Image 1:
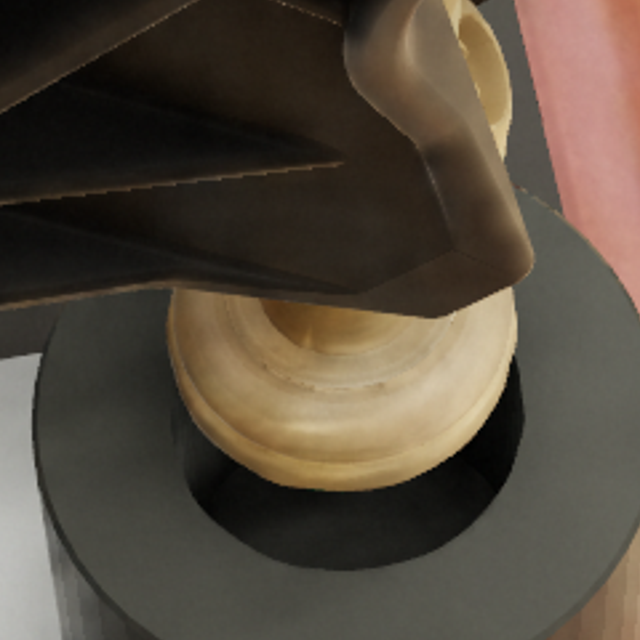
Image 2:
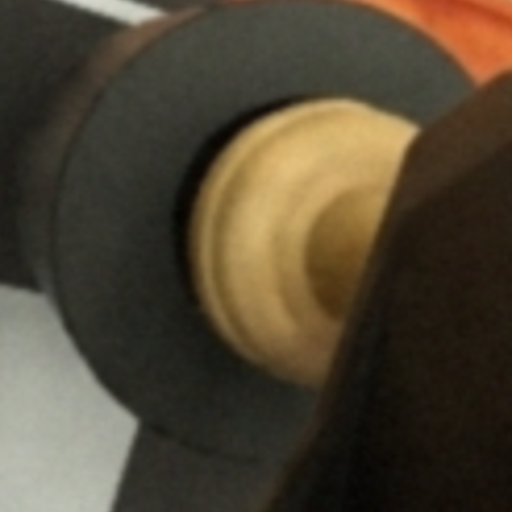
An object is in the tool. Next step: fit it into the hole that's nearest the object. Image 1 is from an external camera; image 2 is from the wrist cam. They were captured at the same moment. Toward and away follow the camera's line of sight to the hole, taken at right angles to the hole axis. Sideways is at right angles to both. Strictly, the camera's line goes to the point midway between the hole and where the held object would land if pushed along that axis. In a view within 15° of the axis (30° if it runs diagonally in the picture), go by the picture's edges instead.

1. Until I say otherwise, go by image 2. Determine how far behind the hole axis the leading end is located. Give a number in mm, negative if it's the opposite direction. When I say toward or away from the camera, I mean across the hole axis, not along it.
-1.6
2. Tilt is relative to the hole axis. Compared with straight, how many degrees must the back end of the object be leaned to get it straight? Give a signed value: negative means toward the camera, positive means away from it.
-5°
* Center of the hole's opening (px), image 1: [346, 411]
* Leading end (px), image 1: [341, 335]
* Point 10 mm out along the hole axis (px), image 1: [345, 359]
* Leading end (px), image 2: [324, 239]
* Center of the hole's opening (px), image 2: [307, 230]
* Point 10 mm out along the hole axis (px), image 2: [334, 241]
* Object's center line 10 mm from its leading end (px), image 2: [362, 253]
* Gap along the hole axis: 11.4 mm
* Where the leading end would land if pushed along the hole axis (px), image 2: [294, 227]
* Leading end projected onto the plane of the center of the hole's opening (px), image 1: [343, 395]
